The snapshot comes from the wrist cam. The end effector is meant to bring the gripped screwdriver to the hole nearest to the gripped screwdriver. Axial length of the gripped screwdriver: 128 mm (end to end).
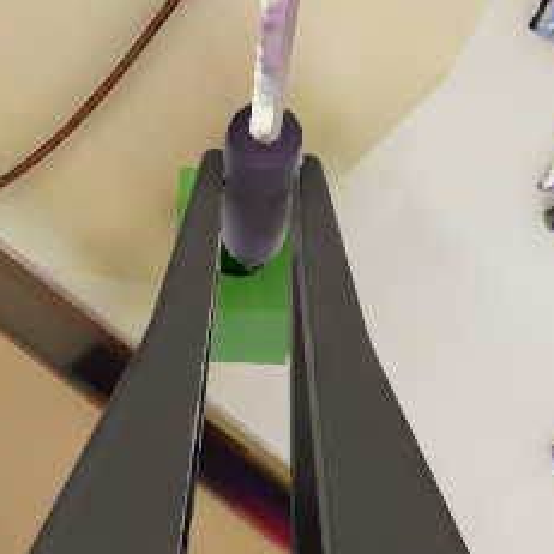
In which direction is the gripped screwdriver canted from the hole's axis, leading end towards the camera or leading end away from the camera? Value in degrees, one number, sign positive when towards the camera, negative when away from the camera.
-5
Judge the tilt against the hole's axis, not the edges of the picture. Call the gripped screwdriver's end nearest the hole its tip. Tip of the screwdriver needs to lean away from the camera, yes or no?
No
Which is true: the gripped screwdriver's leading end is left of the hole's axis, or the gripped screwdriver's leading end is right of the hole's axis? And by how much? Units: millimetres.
3.0 mm right
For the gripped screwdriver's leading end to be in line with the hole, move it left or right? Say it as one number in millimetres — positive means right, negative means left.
-3.0
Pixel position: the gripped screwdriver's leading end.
(252, 240)
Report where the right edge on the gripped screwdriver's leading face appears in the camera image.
(280, 243)
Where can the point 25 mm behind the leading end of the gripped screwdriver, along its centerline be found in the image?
(257, 197)
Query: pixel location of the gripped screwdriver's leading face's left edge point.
(224, 237)
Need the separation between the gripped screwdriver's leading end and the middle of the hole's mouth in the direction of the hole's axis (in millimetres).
2.2
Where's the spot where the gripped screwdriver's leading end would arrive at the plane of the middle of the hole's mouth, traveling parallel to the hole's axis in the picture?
(251, 244)
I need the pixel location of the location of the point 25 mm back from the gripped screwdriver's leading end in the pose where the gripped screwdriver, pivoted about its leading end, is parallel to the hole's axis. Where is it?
(258, 187)
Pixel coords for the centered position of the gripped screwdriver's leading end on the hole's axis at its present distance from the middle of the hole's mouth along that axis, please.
(238, 240)
